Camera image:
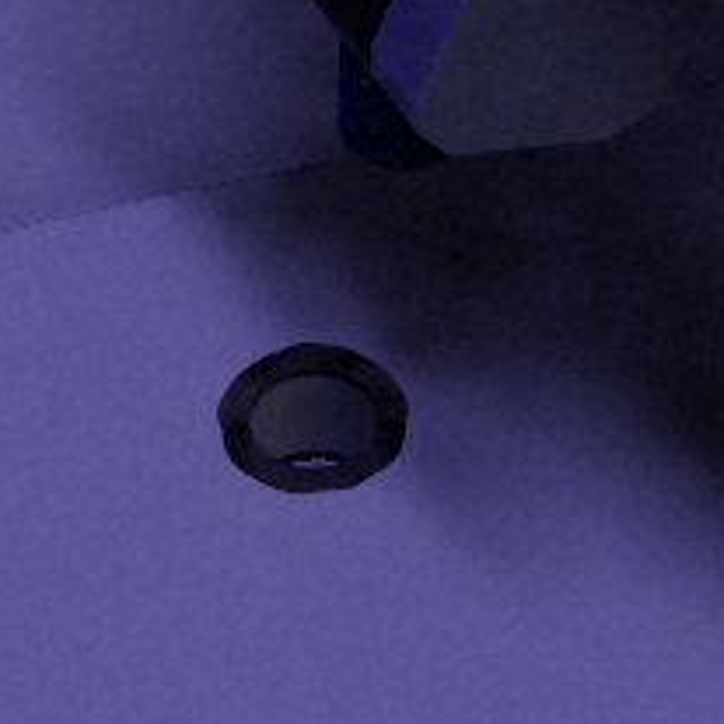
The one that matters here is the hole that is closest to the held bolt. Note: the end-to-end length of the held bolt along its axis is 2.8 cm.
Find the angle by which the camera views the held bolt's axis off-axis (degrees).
45°
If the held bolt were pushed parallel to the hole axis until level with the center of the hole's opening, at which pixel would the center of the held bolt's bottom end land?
[397, 378]
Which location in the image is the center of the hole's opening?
[313, 417]
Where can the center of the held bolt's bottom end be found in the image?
[400, 128]
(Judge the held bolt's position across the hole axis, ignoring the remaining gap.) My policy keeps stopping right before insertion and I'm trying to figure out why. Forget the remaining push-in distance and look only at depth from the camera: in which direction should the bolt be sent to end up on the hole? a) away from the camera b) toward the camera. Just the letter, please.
b
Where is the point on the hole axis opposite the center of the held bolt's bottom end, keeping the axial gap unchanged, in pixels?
[307, 167]
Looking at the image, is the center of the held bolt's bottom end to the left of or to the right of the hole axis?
right
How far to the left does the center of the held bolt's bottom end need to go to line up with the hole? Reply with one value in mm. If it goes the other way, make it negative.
5.8
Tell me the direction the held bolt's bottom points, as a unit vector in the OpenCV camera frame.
[-0.07, 0.66, 0.75]
